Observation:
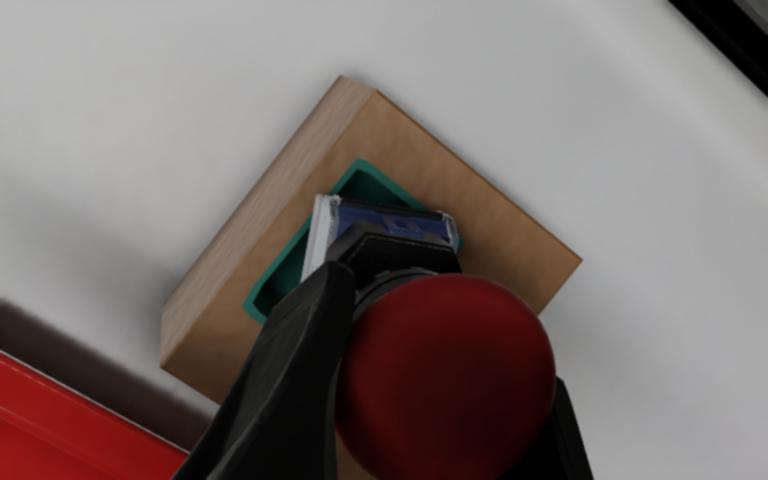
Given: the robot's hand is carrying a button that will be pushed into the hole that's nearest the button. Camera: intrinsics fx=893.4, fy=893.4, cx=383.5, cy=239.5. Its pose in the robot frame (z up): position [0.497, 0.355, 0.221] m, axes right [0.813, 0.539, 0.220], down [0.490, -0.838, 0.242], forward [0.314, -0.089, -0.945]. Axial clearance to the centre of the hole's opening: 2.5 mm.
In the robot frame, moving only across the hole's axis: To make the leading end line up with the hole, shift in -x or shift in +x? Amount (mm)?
-x, 0.2 mm

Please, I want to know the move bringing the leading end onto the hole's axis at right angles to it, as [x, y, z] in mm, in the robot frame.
[-0.2, -1.9, 0.0]

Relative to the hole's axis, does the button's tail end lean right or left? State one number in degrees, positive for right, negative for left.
0

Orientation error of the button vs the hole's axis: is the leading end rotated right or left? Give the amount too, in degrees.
0 degrees

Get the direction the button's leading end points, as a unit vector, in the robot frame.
[0.00, 0.00, -1.00]

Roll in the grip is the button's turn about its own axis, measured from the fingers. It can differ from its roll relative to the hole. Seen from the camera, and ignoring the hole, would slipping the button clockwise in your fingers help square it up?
Yes

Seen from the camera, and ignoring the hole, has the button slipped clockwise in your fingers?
No

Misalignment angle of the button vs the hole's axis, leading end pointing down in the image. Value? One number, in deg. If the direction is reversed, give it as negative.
0

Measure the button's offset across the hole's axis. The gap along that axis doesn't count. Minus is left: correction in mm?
-1.2 mm

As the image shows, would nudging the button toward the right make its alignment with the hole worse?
Yes

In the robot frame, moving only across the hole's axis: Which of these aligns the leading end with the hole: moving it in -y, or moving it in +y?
-y

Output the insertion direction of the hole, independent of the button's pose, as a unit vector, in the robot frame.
[0.00, 0.00, -1.00]

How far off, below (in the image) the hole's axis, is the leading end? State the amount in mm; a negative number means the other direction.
-1.4

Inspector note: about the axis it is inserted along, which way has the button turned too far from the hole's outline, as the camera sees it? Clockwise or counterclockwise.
counterclockwise

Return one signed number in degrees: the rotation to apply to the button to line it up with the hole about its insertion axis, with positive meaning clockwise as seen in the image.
28

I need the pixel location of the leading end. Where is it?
(362, 270)

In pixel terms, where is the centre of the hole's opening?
(355, 273)

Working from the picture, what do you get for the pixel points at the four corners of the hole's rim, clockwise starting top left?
(357, 164), (458, 243), (352, 376), (247, 304)

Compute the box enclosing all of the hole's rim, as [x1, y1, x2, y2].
[247, 164, 458, 376]

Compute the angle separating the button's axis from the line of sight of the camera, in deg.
20 degrees

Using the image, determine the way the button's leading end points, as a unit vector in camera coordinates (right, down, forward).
[-0.22, -0.24, 0.95]

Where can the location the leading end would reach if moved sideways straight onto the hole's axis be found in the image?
(357, 276)

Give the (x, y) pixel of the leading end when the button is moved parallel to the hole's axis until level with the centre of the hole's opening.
(360, 267)
